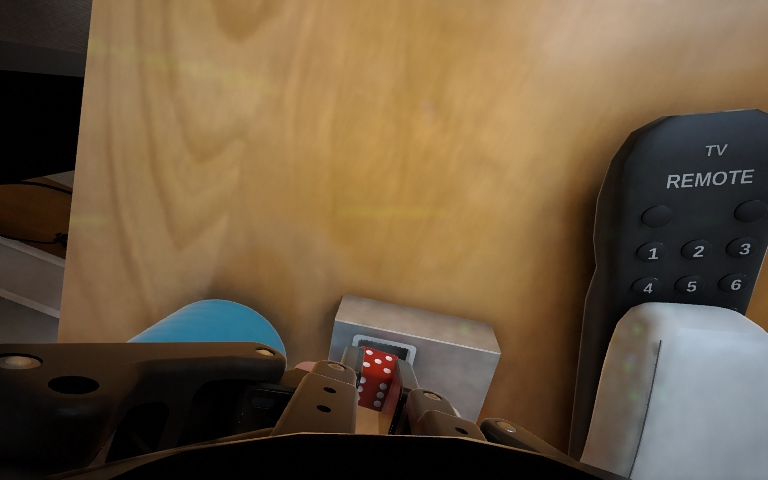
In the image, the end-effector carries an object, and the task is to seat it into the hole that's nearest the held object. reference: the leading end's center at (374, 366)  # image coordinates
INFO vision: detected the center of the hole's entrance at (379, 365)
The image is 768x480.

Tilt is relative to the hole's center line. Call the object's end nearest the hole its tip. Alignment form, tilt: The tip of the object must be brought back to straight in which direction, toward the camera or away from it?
The tip must be brought back 3° toward the camera.

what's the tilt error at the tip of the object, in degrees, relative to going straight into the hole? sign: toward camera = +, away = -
-3°

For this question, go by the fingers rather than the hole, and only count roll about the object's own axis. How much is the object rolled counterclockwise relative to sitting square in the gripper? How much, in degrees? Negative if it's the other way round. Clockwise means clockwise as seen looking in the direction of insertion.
+1

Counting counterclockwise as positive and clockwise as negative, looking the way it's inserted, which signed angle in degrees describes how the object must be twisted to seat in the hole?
5°

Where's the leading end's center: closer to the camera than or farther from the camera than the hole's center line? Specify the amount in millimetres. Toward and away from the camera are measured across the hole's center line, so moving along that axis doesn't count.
2.3 mm closer
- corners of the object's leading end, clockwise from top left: (361, 343), (399, 355), (388, 387), (351, 376)
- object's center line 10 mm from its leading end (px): (371, 382)
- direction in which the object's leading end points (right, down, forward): [0.09, -0.27, 0.96]
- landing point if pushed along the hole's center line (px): (375, 360)
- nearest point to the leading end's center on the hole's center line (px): (379, 371)
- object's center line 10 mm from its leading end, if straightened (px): (372, 383)
